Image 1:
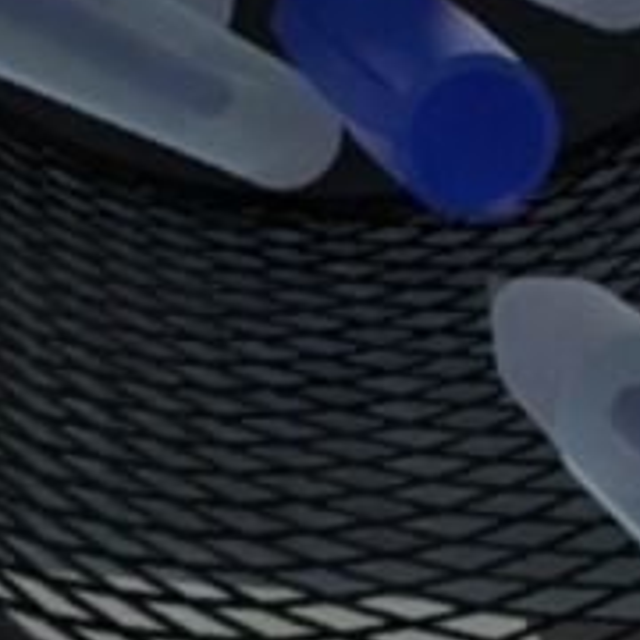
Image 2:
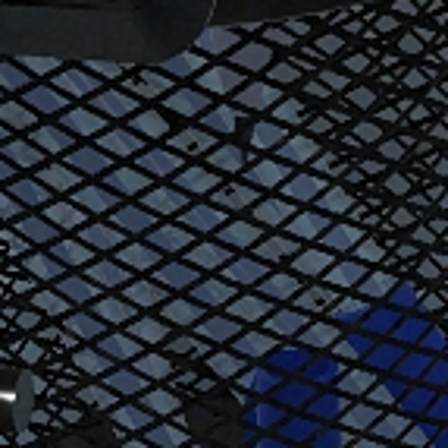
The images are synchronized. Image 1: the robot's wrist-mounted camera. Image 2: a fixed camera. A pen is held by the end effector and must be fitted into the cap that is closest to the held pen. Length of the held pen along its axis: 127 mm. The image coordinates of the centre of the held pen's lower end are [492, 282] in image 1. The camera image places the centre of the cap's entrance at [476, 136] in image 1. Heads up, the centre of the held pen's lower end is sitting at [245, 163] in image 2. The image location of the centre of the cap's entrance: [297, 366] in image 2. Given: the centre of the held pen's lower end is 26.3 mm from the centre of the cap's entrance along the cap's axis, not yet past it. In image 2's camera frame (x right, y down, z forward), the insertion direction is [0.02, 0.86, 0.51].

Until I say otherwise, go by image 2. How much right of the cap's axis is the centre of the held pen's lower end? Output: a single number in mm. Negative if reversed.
-4.8
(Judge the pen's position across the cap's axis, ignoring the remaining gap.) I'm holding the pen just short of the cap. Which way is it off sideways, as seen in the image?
Left.
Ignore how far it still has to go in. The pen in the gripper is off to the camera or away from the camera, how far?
To the camera, 2.5 mm.
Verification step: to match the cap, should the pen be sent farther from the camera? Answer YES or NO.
YES
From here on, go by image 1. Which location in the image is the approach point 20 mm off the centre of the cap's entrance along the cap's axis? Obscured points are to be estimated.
[566, 222]
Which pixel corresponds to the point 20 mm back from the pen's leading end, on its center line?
[609, 386]
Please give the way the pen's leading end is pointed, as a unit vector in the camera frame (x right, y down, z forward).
[-0.31, -0.21, 0.93]
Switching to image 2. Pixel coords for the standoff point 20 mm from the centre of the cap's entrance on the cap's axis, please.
[290, 204]
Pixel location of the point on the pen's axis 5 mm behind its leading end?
[244, 119]
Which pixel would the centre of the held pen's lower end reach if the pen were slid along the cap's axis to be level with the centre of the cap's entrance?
[254, 378]
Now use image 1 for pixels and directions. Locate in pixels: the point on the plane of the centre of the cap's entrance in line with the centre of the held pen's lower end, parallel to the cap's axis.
[381, 162]
